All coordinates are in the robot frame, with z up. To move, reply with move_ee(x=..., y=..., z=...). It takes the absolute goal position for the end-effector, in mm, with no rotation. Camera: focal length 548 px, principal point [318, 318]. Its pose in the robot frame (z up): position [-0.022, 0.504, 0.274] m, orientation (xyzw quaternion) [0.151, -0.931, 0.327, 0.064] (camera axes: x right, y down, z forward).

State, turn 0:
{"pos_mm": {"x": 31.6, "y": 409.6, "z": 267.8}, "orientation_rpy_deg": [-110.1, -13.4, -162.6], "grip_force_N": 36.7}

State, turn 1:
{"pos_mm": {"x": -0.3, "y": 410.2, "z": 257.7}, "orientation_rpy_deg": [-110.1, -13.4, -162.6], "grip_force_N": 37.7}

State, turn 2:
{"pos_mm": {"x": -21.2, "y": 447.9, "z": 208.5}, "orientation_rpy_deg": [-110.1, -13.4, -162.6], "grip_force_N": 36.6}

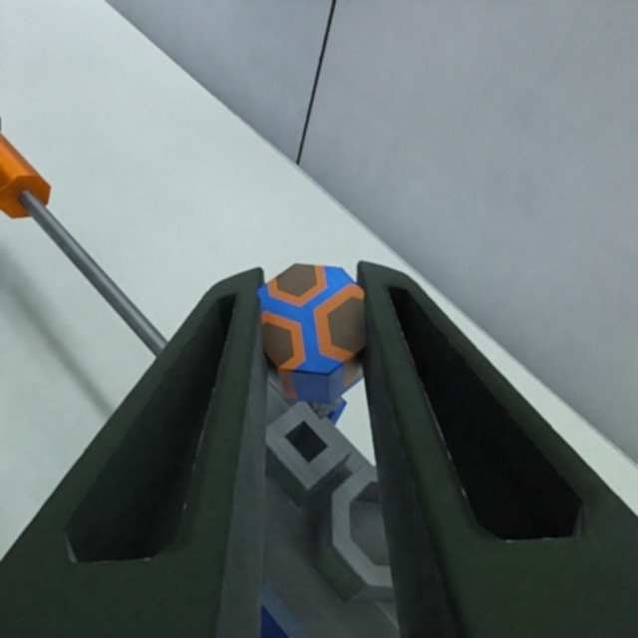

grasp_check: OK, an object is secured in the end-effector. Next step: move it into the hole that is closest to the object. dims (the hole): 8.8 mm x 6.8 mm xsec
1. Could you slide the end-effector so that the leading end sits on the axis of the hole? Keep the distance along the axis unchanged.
move_ee(x=-22.8, y=447.3, z=208.5)

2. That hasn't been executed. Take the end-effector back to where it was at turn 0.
move_ee(x=31.6, y=409.6, z=267.8)

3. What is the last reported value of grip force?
36.6 N
